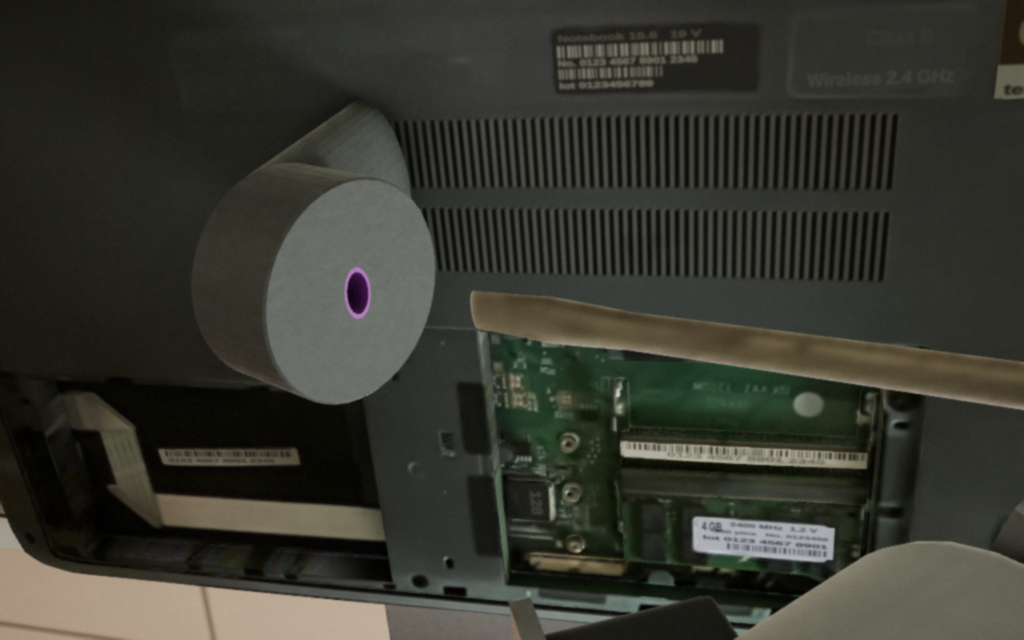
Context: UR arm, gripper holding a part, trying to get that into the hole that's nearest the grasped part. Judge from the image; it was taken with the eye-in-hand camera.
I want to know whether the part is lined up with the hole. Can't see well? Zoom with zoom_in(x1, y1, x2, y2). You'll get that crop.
zoom_in(260, 130, 590, 460)
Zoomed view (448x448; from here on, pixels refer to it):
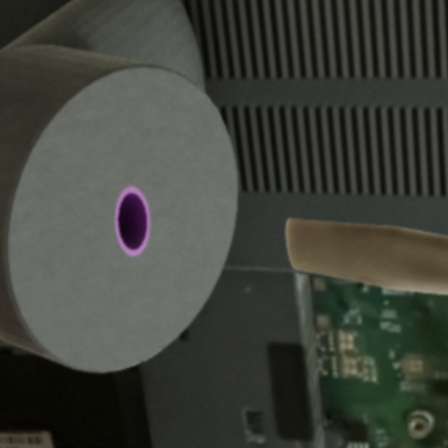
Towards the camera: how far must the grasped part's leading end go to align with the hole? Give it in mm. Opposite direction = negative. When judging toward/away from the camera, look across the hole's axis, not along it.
-2.9
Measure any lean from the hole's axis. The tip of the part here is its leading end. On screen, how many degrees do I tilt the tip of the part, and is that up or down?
7°, up
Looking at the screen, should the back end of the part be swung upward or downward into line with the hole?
downward
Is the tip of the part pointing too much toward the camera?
Yes
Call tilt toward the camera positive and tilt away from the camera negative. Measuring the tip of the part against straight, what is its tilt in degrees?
+4°
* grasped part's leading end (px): [290, 243]
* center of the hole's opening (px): [132, 221]
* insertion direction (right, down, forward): [-0.78, -0.22, 0.59]
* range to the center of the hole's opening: 21.5 cm
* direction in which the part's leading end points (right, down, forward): [-0.84, -0.11, 0.53]
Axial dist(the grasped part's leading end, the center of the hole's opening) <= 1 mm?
no
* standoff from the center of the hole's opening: 33.1 mm
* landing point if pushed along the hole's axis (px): [125, 197]
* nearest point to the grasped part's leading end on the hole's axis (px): [296, 269]
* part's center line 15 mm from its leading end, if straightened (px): [376, 267]
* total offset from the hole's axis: 4.3 mm
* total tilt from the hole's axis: 8°
